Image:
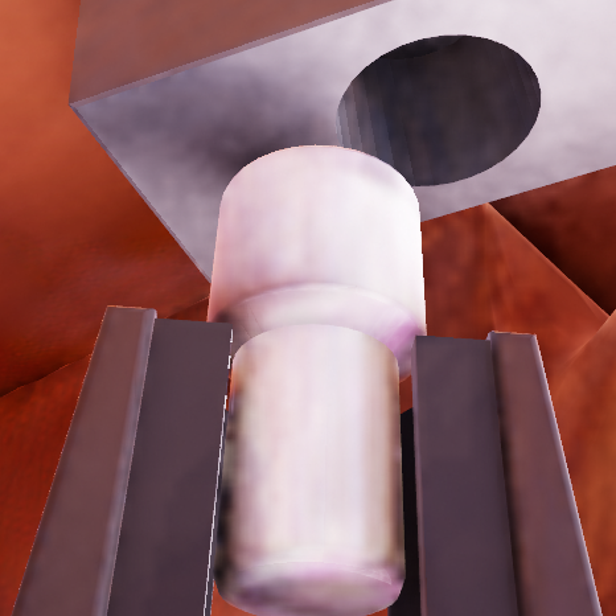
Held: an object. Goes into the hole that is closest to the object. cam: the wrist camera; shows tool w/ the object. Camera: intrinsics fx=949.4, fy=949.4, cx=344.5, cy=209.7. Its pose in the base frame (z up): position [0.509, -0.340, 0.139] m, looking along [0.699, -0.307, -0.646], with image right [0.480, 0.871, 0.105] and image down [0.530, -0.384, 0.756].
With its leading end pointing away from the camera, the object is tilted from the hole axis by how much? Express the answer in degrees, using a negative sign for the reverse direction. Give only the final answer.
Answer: 0
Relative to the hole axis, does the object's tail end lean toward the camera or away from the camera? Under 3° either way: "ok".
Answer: ok
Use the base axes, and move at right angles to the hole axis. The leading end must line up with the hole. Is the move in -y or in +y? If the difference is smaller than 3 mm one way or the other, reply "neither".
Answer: +y
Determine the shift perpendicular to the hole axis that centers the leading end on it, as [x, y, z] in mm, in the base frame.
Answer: [7.2, 15.3, 0.0]
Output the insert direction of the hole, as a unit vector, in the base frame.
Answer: [0.00, 0.00, -1.00]
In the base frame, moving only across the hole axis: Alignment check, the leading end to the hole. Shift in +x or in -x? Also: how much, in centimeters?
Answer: +x, 0.72 cm
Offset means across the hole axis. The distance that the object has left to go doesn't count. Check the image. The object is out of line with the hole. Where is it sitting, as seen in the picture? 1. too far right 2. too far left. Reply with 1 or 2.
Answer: 2
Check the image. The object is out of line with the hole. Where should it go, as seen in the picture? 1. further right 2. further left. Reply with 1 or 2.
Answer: 1
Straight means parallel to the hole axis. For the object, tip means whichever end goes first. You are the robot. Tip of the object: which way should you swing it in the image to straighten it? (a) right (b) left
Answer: b
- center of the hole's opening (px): [438, 116]
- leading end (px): [320, 209]
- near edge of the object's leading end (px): [301, 142]
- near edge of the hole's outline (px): [430, 36]
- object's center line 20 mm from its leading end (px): [316, 351]
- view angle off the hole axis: 45°
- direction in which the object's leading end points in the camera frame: [0.01, -0.77, 0.64]
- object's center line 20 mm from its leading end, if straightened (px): [336, 348]
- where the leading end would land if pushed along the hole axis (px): [311, 132]
